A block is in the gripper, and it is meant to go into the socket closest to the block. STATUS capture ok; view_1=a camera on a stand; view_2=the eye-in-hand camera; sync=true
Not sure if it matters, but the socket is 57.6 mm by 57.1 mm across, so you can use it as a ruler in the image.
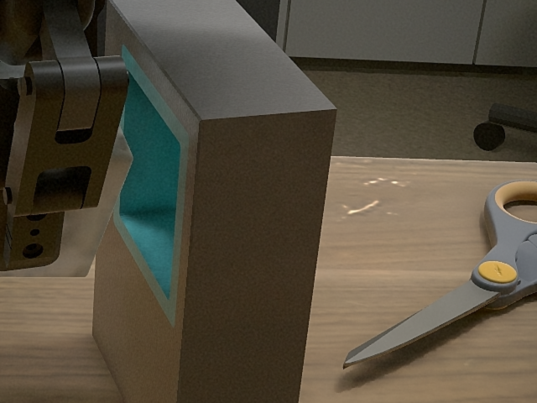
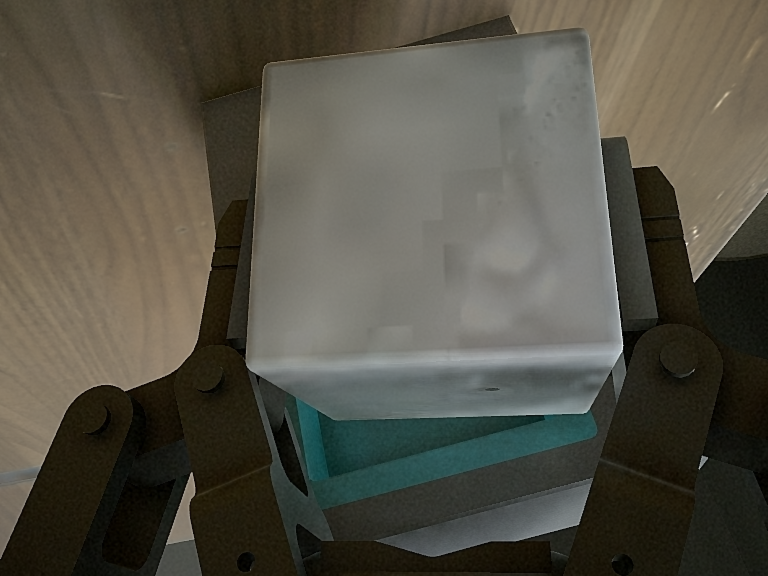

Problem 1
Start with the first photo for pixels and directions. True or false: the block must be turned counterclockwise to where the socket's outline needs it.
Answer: True

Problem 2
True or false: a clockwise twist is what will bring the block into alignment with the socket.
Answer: False

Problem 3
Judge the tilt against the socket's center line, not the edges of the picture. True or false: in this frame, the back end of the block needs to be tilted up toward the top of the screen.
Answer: False

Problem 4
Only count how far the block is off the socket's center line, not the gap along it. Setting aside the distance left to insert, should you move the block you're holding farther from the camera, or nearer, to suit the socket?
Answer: Nearer

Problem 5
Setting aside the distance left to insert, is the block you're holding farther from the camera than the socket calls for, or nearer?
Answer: Farther

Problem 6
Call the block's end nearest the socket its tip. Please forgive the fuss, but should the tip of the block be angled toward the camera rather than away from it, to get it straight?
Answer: Yes

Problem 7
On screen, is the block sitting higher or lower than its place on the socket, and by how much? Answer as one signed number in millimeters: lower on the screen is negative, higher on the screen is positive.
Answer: +7.6 mm
